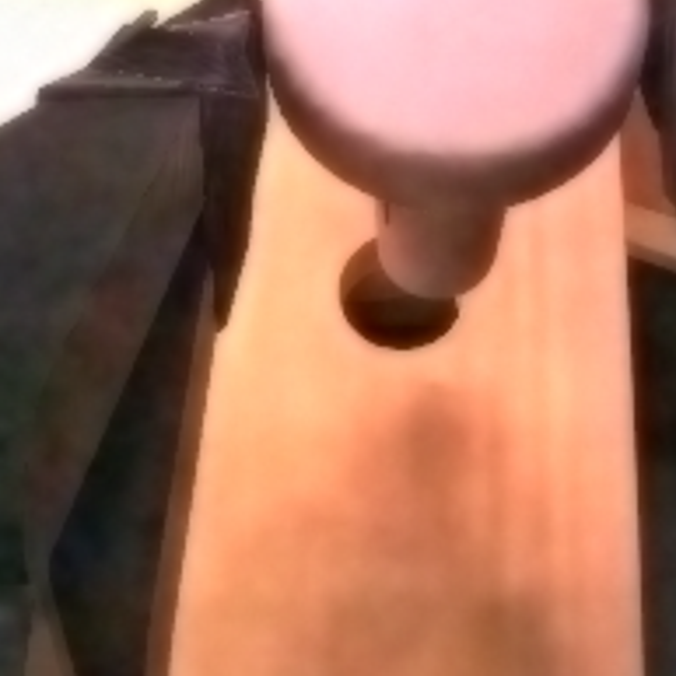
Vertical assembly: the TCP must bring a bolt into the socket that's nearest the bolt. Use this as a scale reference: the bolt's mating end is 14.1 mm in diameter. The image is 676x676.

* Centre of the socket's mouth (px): x=401, y=290
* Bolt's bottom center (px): x=437, y=245
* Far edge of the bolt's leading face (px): x=440, y=191
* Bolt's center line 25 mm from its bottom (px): x=445, y=148
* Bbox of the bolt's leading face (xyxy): [377, 192, 496, 300]
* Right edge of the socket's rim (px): x=464, y=295
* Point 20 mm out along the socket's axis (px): x=405, y=231
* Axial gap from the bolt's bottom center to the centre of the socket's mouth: 26.2 mm
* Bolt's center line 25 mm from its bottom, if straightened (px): x=446, y=151
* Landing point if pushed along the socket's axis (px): x=429, y=322
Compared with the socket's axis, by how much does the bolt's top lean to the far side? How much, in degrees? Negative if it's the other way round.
1
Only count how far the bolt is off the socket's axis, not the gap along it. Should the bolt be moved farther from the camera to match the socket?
Yes
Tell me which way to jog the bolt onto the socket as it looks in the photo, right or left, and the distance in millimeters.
Left, 3.9 millimeters
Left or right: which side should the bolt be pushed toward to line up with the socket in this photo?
left
